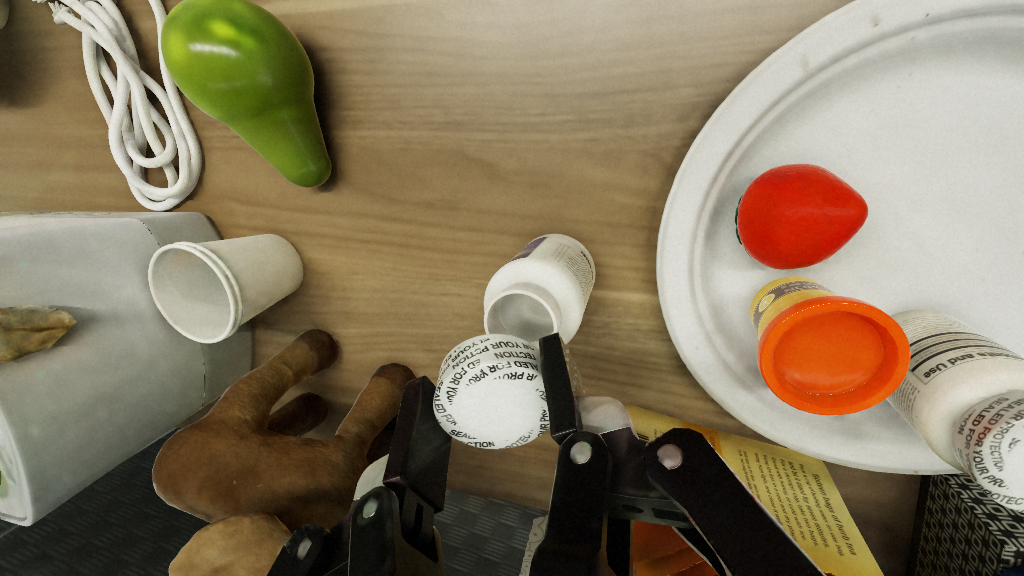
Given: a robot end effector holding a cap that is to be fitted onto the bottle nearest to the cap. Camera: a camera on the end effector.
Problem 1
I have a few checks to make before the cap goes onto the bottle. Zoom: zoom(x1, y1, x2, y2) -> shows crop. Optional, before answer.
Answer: zoom(390, 250, 600, 460)
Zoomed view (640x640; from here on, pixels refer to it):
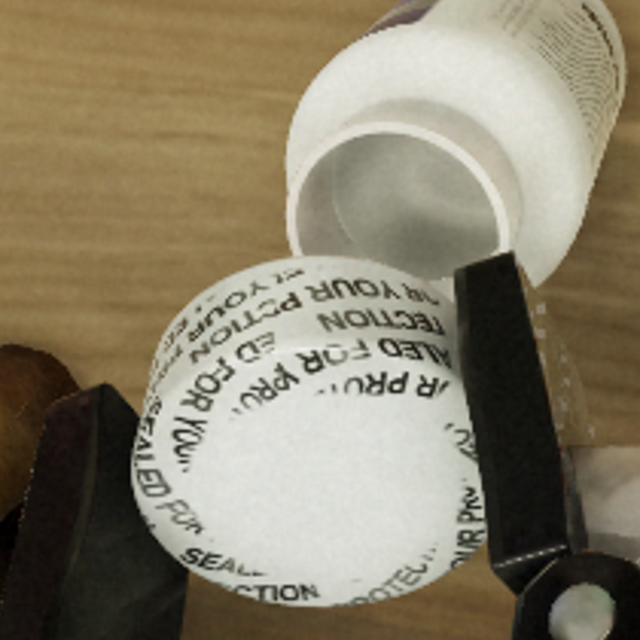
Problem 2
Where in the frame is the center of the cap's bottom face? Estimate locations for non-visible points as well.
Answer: (320, 378)
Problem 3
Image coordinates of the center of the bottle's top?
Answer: (395, 232)
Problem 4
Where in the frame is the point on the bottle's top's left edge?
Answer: (284, 218)
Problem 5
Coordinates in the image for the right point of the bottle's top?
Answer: (511, 245)
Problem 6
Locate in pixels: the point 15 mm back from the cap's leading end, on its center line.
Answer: (318, 479)
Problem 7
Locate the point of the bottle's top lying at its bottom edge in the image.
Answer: (394, 336)
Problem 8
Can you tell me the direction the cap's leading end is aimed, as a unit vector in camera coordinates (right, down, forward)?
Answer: [-0.02, -0.54, 0.84]
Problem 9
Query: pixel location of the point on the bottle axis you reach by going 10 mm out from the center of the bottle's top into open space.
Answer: (374, 262)
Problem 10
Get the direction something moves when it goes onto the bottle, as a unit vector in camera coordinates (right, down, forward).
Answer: [0.28, -0.31, 0.91]
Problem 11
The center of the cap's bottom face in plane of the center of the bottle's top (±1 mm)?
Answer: no
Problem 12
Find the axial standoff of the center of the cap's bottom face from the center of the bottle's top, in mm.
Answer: 32.6 mm
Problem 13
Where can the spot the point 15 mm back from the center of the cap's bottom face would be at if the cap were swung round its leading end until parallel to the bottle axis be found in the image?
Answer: (275, 449)
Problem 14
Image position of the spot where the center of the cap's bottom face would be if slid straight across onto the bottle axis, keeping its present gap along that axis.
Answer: (319, 344)
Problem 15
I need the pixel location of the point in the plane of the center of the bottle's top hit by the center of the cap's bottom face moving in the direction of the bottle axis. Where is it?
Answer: (395, 261)
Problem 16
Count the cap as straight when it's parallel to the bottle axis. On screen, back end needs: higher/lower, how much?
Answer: Higher, 14°
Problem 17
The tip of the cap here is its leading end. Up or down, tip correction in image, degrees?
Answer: Down 14°
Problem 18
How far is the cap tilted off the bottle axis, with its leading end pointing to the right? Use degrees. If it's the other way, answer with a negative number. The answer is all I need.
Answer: -17
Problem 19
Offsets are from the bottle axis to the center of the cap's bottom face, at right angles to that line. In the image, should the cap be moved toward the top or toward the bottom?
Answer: Top
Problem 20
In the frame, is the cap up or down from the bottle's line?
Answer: It's down from the line in the frame.
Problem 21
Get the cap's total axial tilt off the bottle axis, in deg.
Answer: 22 degrees
